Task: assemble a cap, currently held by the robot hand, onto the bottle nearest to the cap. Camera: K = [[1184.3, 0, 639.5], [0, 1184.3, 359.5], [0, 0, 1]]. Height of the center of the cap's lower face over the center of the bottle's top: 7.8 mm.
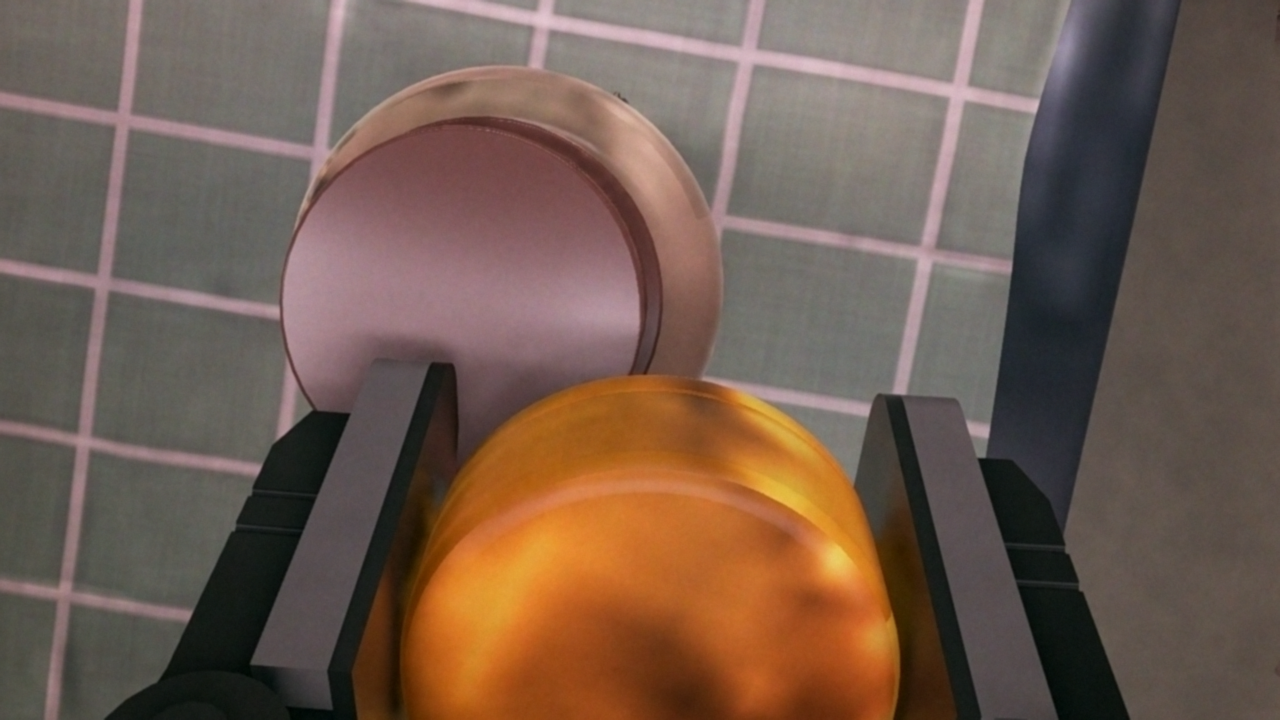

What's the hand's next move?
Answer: Swing the cap's rear end 13.9 degrees up in the image, pivoting on its leading end. Shift the cap 18 mm left and 23 mm up in the image. Then guide it straight on.
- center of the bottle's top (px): (461, 311)
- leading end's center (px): (651, 579)
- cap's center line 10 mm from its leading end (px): (649, 644)
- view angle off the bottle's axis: 10.0 degrees
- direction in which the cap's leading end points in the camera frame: [0.02, -0.36, 0.93]
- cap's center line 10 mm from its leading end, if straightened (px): (651, 616)
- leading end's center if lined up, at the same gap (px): (447, 318)
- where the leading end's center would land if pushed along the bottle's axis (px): (651, 554)
